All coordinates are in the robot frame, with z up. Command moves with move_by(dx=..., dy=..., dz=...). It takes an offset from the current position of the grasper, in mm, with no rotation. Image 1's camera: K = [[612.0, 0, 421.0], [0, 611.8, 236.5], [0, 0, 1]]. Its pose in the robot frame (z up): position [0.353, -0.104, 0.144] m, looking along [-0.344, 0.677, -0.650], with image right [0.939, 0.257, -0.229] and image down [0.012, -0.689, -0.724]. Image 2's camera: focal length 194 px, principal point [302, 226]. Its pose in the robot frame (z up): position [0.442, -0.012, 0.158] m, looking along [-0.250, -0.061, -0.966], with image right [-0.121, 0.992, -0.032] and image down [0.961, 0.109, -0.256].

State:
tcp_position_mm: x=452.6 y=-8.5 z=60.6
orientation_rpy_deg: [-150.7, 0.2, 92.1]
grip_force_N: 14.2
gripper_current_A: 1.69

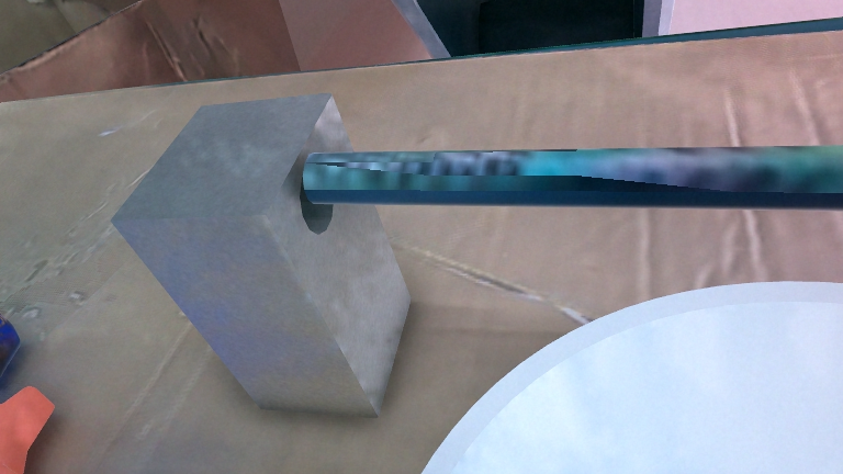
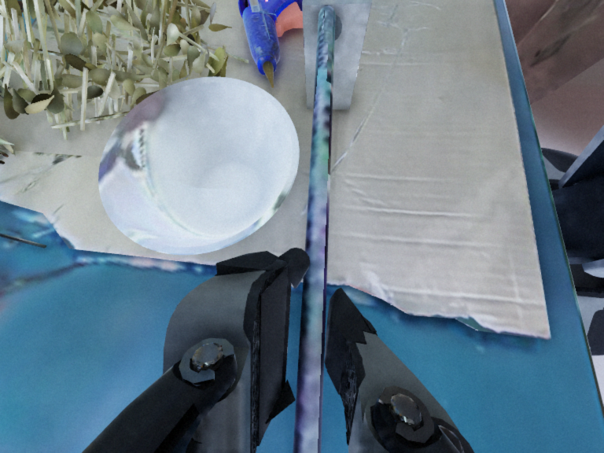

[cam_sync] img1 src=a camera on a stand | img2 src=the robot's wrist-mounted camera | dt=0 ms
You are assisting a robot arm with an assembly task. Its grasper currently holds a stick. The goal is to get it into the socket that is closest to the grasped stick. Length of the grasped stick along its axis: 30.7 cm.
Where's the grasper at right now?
x=452.6 y=-8.5 z=60.6
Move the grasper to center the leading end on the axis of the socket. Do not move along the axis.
move_by(dx=-0.1, dy=2.6, dz=-7.5)
